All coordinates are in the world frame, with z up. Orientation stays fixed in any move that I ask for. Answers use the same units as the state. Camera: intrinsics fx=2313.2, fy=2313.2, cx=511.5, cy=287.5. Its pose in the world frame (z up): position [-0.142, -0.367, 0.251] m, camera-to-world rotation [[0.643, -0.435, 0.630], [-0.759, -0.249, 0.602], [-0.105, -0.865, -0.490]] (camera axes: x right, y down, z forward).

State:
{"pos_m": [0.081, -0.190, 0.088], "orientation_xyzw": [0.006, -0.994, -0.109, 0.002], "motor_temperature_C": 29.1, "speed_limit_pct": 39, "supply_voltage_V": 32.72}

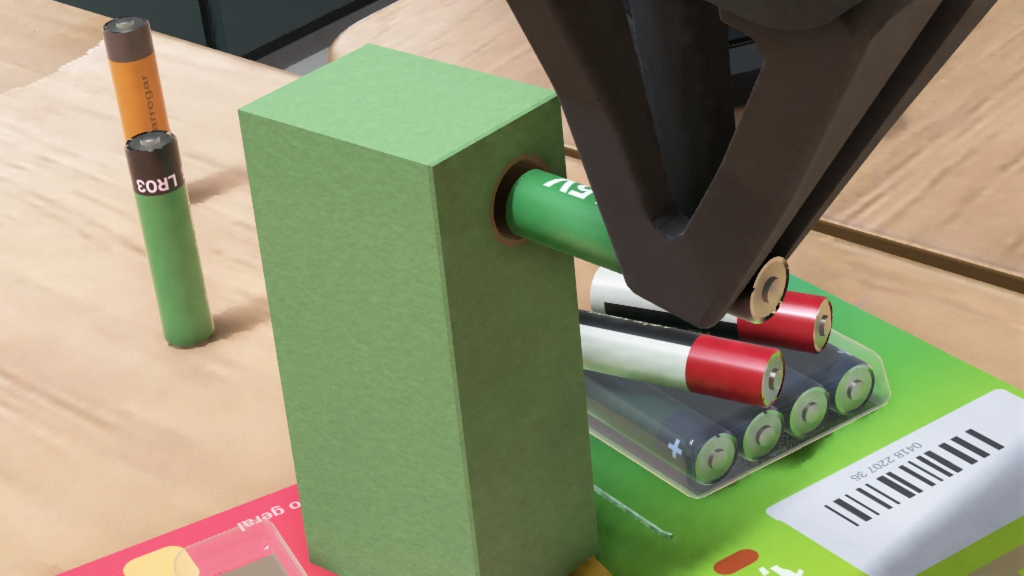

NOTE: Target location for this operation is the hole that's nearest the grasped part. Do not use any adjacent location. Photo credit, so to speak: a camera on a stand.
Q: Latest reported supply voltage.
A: 32.72 V
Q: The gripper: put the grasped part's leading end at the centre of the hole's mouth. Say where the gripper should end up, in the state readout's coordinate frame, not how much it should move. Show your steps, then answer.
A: Now at [0.081, -0.190, 0.088]
Move by [0.000, 0.001, 0.000]
x: 0.081 + 0.000 = 0.081
y: -0.190 + 0.001 = -0.189
z: 0.088 + 0.000 = 0.088
Final answer: [0.081, -0.189, 0.088]
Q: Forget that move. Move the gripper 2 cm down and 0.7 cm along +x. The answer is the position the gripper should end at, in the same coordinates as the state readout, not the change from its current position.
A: [0.088, -0.190, 0.068]
